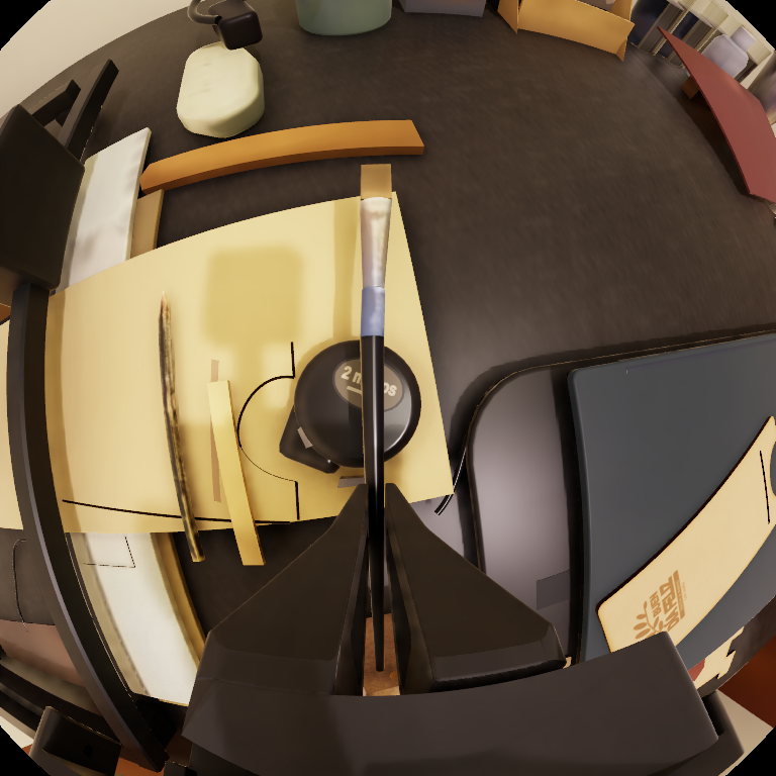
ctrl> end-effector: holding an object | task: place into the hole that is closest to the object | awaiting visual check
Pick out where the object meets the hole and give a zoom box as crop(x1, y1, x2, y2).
crop(310, 600, 420, 710)
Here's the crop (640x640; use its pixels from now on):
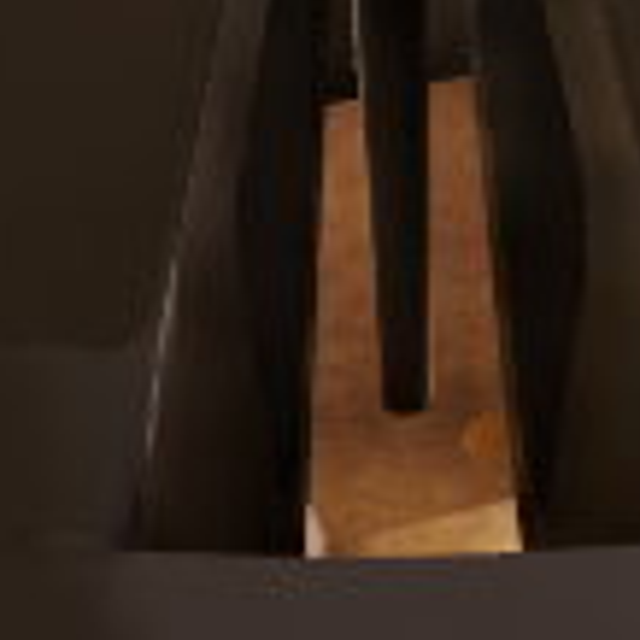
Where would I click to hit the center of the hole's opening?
(509, 435)
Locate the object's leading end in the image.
(405, 399)
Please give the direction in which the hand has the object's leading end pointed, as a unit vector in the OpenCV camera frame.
[0.01, 1.00, -0.03]
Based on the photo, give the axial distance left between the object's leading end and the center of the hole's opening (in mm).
2 mm
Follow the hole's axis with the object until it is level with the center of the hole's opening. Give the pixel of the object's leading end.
(408, 420)
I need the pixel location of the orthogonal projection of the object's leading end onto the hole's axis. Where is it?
(507, 414)
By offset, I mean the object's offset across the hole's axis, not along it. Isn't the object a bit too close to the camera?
No
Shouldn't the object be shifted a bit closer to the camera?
Yes
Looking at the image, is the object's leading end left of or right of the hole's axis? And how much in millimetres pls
left, 7 mm
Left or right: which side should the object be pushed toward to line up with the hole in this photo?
right
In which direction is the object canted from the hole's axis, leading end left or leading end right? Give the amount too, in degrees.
left, 4°
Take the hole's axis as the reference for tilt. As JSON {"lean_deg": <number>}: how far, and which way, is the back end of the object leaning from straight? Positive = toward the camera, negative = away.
{"lean_deg": 3}
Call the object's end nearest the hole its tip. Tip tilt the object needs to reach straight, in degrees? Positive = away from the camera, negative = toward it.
-3°
